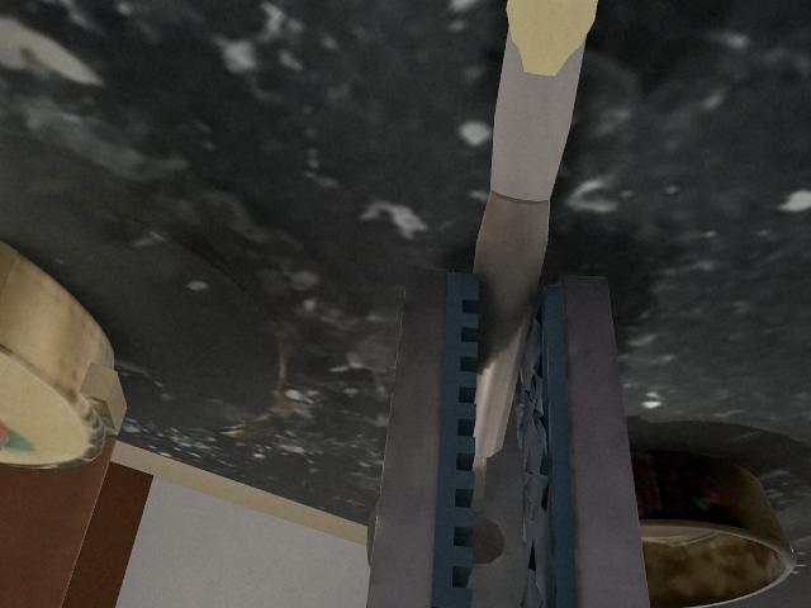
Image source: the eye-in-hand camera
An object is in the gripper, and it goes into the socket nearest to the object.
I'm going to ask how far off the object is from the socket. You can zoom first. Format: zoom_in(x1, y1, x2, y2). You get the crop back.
zoom_in(370, 378, 600, 608)
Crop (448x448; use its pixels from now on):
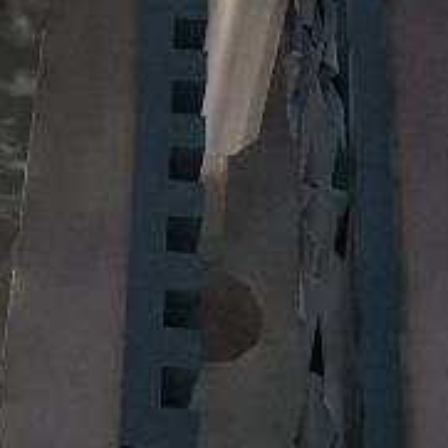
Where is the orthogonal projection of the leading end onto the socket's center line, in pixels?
(215, 304)
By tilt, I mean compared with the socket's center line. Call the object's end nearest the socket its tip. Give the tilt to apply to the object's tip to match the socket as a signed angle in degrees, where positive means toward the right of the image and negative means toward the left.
-2°
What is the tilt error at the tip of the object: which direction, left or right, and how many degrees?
Right, 2°
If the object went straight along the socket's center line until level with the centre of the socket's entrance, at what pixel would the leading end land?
(191, 239)
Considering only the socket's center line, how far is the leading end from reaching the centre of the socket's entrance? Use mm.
3.5 mm
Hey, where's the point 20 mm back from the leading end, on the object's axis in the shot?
(210, 132)
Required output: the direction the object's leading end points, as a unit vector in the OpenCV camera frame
[-0.01, 0.64, 0.76]
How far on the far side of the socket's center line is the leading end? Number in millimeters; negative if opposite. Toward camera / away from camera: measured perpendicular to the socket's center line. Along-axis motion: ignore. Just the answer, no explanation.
7.1
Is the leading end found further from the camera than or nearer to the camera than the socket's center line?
further
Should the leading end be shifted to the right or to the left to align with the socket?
right
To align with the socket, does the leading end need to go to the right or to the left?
right
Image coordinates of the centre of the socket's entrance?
(211, 315)
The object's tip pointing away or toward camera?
toward
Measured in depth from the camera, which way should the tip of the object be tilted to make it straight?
Away from the camera
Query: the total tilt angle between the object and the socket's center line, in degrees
5
